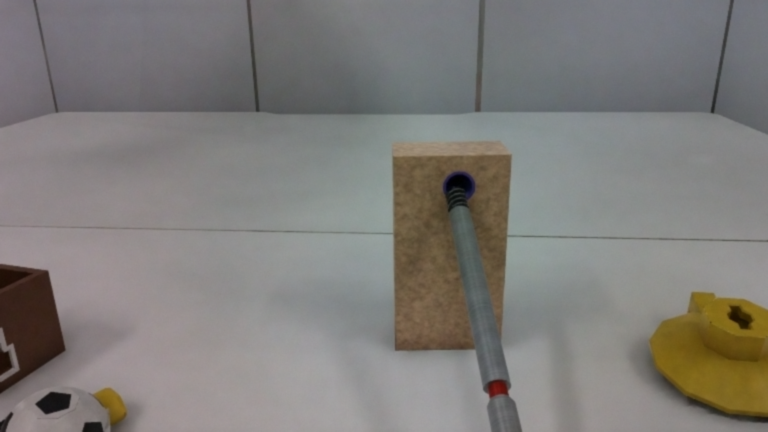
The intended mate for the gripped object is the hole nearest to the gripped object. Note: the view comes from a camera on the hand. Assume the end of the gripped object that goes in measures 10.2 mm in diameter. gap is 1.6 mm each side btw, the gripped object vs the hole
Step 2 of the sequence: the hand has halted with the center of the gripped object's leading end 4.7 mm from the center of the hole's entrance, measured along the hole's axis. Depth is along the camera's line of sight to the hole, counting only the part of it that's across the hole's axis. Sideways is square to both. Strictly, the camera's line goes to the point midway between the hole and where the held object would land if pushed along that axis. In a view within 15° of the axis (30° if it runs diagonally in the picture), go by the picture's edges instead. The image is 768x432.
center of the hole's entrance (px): (459, 187)
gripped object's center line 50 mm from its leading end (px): (470, 263)
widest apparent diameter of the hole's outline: 27 px
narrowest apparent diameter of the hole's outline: 25 px
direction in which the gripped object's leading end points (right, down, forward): [-0.05, -0.66, 0.75]
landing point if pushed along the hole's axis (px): (453, 188)
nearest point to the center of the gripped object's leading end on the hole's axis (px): (460, 189)
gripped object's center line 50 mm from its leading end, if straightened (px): (468, 225)
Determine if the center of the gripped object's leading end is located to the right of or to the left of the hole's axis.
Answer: left
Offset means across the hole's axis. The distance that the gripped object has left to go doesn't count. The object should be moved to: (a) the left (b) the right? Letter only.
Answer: b
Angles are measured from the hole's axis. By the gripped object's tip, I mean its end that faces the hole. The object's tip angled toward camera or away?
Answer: toward
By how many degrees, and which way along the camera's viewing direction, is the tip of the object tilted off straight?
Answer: 22° toward the camera
